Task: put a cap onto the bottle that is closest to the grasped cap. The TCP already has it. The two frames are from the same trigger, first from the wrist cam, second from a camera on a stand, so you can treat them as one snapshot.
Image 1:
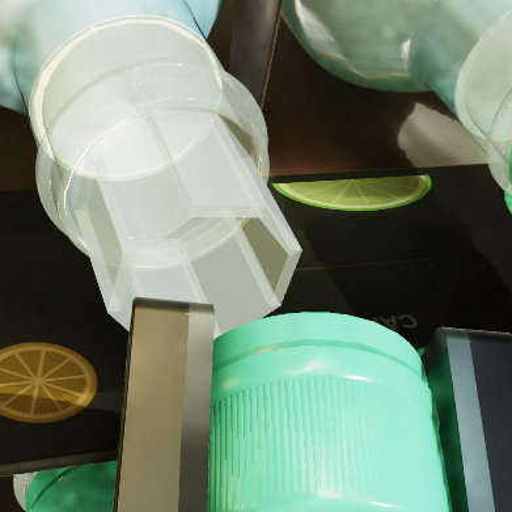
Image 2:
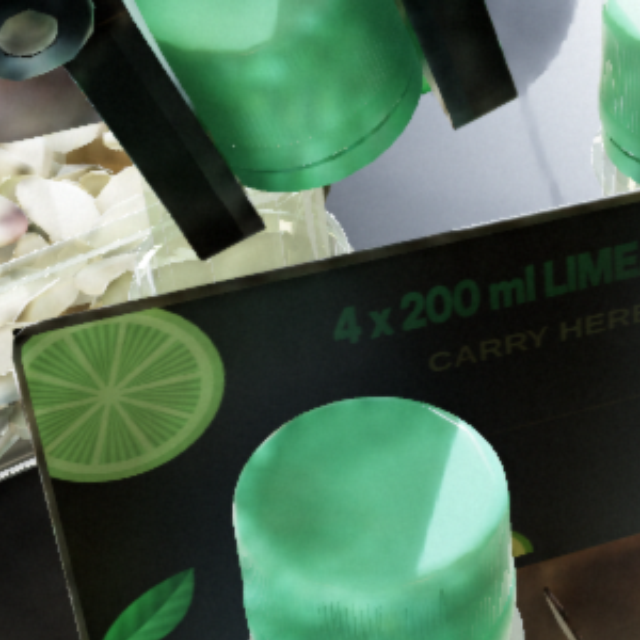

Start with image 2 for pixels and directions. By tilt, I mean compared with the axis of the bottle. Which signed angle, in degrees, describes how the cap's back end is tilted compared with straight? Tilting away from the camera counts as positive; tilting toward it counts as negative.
-10°
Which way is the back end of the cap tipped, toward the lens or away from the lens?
Toward the lens
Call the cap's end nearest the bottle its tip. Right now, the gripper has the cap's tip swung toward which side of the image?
Right
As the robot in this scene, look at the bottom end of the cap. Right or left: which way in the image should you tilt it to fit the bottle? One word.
left
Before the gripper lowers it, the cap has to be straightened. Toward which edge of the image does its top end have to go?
Right
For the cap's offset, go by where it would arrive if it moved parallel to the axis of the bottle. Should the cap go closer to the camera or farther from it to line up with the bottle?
Farther
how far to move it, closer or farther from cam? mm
farther, 5.1 mm
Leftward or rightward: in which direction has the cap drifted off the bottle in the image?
Rightward
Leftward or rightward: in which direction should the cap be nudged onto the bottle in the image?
Leftward
